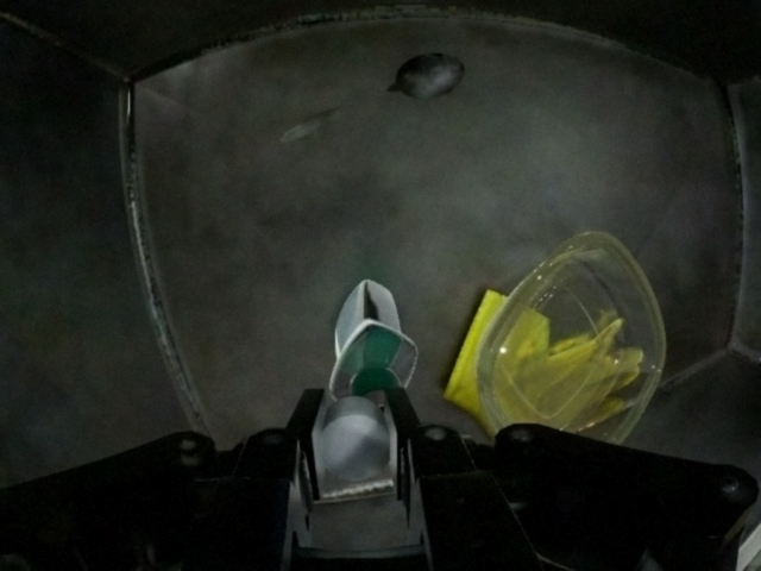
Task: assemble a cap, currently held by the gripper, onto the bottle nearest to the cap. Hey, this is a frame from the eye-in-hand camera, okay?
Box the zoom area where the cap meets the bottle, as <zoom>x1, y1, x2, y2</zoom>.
<zoom>290, 340, 450, 500</zoom>
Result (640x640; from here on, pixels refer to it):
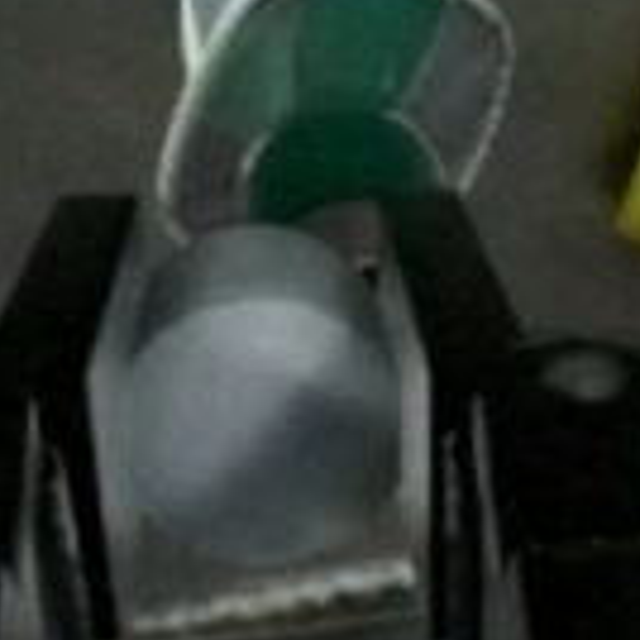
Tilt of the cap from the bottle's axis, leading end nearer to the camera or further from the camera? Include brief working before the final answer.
Leading end at [256, 347]
10 mm back along its center line: [258, 393]
If it were straight, that would be at [260, 419]
The difference has a component of 24.0 px nearer to the camera
At about 9.35 px/mm, that's 24.0 / 9.35 = 2.6 mm
Its back end leans asin(2.6 / 10) = 15° that way, so its leading end points further from the camera
Answer: further
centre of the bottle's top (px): [358, 285]
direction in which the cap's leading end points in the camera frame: [-0.09, 0.04, 0.99]
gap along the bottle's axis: 6.5 mm
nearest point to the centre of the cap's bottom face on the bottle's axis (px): [365, 325]
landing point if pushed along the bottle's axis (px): [254, 305]
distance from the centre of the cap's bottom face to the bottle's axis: 9.6 mm
